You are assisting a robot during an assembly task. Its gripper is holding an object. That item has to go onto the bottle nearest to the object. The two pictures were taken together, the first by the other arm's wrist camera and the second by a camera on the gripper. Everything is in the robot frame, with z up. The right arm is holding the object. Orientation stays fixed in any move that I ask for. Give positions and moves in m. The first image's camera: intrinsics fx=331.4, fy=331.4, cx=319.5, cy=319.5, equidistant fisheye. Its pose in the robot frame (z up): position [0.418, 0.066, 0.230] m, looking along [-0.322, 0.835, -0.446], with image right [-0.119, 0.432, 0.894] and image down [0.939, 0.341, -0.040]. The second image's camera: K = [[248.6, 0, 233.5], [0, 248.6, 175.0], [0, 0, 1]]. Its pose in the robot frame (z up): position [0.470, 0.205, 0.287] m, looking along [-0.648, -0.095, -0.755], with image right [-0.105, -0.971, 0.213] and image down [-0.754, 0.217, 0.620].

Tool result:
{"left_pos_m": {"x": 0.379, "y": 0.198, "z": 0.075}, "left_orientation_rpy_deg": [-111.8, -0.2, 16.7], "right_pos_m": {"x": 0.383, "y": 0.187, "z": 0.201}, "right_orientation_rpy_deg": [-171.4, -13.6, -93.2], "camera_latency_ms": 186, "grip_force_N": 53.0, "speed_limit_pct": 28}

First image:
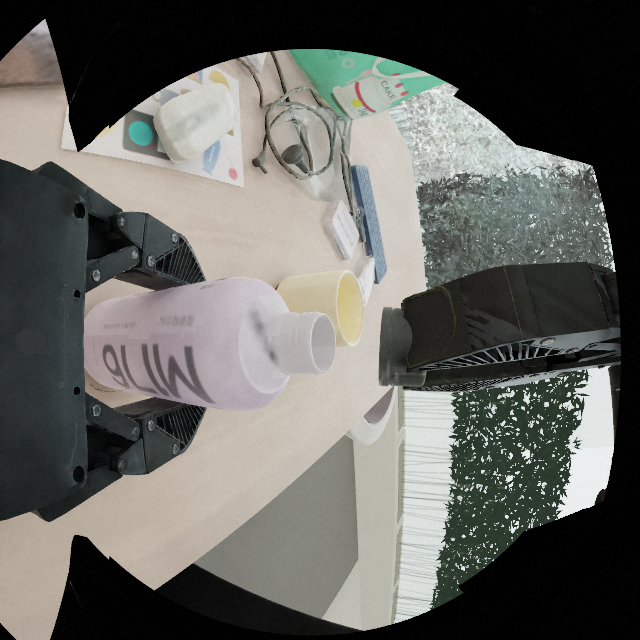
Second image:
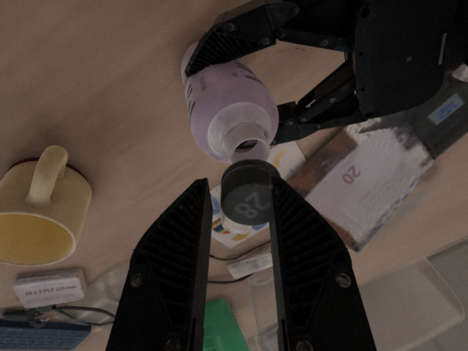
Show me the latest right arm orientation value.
[-171.4, -13.6, -93.2]
